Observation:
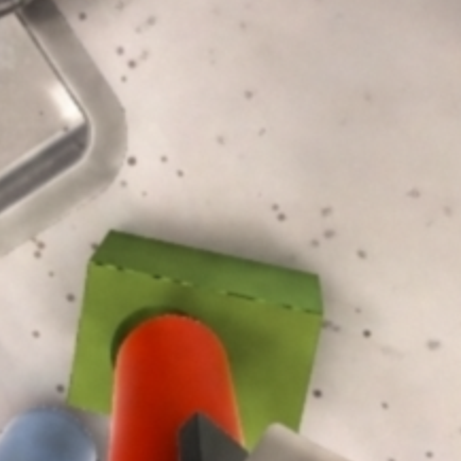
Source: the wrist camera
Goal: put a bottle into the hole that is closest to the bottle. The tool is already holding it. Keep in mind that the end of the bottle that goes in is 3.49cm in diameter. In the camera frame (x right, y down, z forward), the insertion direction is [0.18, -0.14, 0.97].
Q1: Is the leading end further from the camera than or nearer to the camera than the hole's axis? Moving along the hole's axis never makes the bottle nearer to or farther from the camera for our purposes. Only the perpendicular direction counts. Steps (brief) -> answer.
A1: Leading end at [171, 366], hole at [162, 357]
Gap along the axis ≈ 16.6 mm
Pushed straight in, it lands at [178, 341]
Its miss has a component of 20.0 px nearer to the camera
Scale that way ≈ 2.81 px/mm
Offset = 20.0 / 2.81 = 7.1 mm
=> nearer

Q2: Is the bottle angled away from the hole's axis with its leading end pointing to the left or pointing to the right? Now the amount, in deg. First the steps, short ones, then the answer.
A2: Leading end at [171, 366]
30 mm back along its center line: [176, 420]
If it were straight, that would be at [156, 421]
The difference has a component of 19.3 px to the right
At about 3.79 px/mm, that's 19.3 / 3.79 = 5.1 mm
Its back end leans asin(5.1 / 30) = 10° that way, so its leading end points to the left
=> left, 10 degrees

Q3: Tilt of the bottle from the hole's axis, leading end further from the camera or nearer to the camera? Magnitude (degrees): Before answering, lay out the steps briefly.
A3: Leading end at [171, 366]
30 mm back along its center line: [176, 420]
If it were straight, that would be at [156, 421]
The difference has a component of 6.4 px nearer to the camera
At about 3.39 px/mm, that's 6.4 / 3.39 = 1.9 mm
Its back end leans asin(1.9 / 30) = 4° that way, so its leading end points further from the camera
=> further, 4 degrees
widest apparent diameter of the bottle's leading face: 110 px
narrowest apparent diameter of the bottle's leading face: 104 px
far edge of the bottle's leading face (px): [157, 416]
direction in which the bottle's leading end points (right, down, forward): [0.00, -0.13, 0.99]
